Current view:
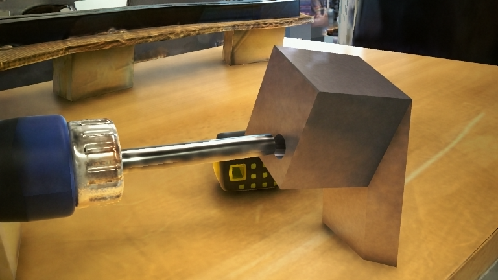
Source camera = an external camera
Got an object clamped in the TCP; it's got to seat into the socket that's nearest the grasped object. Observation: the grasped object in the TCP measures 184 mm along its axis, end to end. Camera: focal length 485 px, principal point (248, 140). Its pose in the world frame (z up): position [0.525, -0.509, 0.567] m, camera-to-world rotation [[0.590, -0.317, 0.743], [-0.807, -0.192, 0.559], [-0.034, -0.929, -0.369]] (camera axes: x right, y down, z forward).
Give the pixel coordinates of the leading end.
(270, 144)

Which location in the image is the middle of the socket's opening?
(279, 146)

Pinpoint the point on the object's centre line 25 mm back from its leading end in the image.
(207, 150)

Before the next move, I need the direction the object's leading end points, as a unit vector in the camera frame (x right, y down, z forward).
[0.91, -0.09, 0.40]

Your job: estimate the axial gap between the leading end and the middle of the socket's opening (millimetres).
1

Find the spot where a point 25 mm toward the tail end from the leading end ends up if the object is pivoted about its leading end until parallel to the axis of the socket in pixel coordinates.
(209, 142)

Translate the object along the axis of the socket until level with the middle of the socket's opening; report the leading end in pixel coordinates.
(272, 144)

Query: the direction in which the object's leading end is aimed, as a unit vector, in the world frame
[0.86, -0.50, -0.10]

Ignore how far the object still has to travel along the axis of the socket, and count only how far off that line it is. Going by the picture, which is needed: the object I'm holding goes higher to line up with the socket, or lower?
lower

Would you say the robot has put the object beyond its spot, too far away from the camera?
Yes

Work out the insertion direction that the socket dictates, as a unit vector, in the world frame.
[0.86, -0.46, -0.22]

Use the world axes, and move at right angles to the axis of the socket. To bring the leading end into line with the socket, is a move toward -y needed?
yes

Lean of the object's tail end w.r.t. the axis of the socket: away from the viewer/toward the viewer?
away

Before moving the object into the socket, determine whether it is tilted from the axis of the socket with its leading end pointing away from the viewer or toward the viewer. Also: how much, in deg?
4° toward
